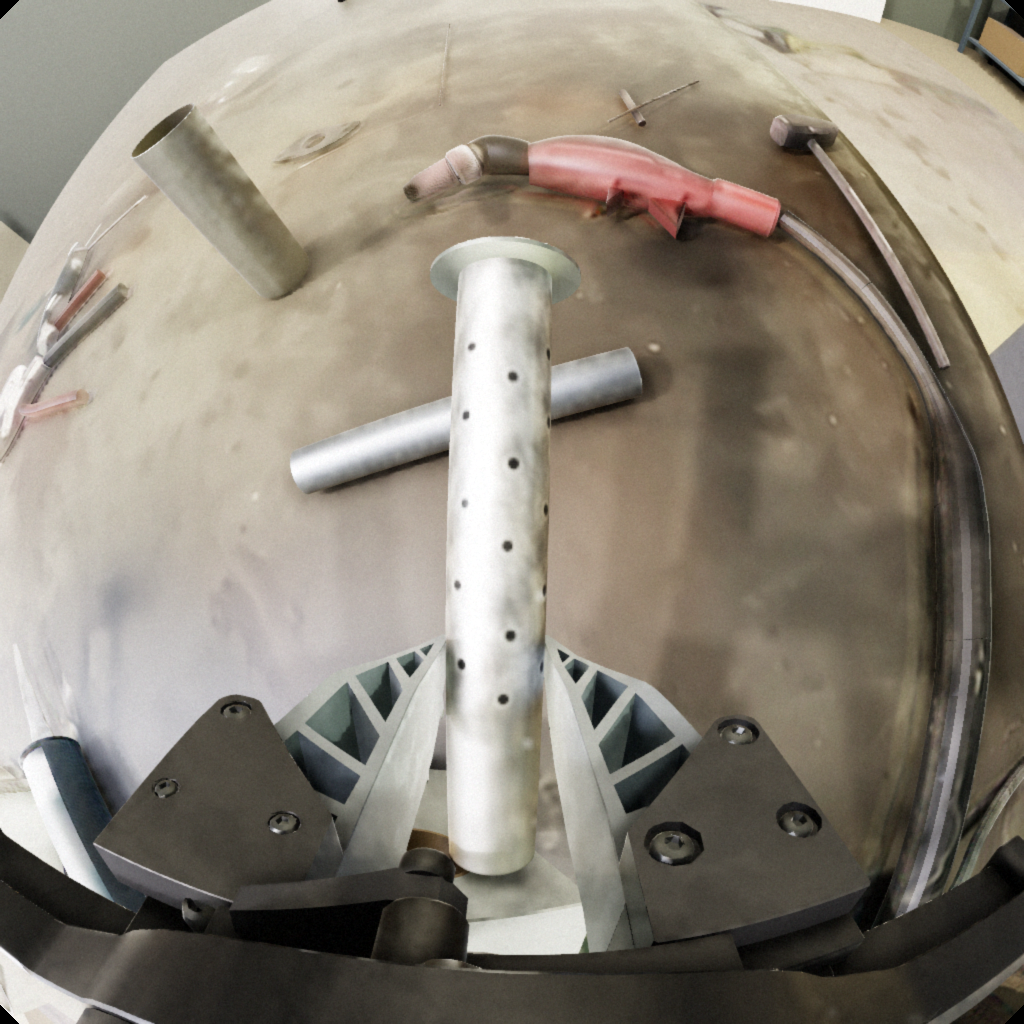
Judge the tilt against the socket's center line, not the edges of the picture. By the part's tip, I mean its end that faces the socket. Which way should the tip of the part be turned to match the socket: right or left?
Left
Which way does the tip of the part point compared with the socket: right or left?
Right
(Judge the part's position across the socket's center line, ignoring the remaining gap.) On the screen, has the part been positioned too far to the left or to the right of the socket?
It has been positioned too far to the right.
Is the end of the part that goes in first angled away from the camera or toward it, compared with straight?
away
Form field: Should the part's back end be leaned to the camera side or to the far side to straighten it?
The back end should be leaned 12° to the far side.
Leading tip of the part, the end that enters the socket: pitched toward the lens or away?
Away
